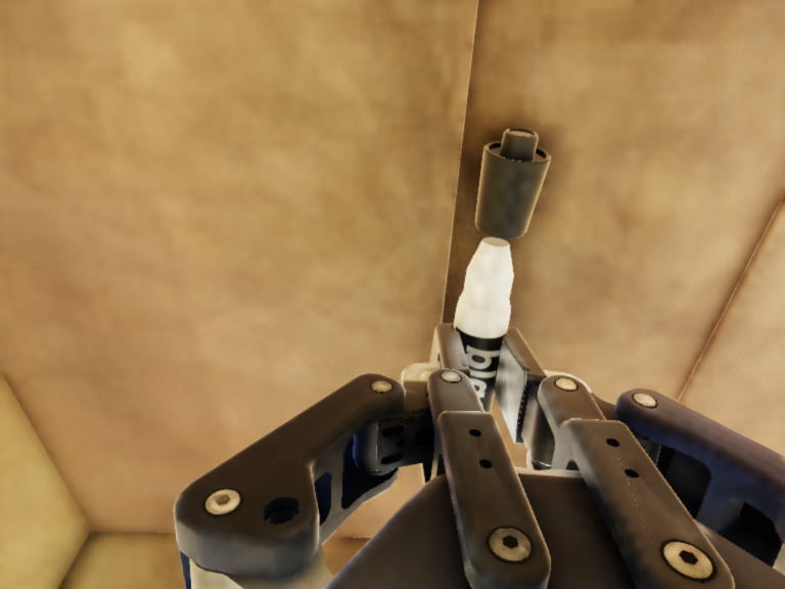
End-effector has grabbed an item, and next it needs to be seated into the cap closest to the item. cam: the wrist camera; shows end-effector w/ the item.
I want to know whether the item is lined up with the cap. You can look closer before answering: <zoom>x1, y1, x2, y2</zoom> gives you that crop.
<zoom>400, 180, 590, 370</zoom>
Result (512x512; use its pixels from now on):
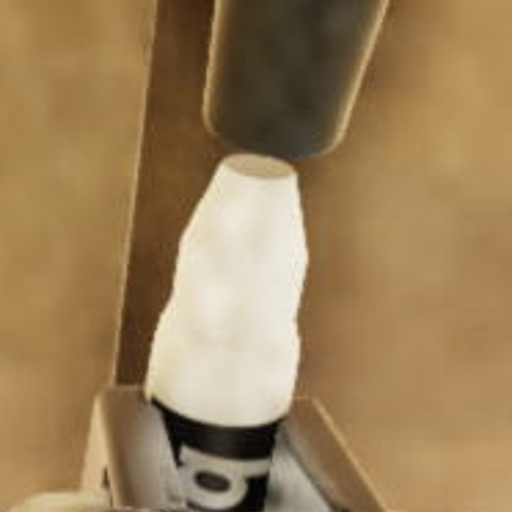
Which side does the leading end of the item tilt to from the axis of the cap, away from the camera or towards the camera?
away
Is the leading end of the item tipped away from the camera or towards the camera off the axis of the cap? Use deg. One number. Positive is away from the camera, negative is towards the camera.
7.9
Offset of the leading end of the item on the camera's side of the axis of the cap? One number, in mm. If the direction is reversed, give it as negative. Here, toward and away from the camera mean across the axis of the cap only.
2.3
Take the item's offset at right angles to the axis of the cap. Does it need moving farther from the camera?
Yes.
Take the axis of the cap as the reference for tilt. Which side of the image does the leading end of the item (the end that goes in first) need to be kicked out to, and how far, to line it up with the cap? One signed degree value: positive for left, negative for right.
-2.2°
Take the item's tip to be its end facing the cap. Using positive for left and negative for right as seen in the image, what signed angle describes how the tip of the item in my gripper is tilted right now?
2.2°
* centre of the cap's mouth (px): (271, 125)
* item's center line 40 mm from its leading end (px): (203, 468)
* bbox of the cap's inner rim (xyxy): [205, 96, 337, 156]
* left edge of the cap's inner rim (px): (205, 112)
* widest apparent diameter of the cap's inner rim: 134 px
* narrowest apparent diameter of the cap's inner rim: 55 px
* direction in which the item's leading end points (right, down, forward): [0.08, -0.90, -0.44]
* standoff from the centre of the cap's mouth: 4.2 mm
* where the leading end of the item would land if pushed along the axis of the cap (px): (266, 133)
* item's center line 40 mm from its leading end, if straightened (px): (196, 441)
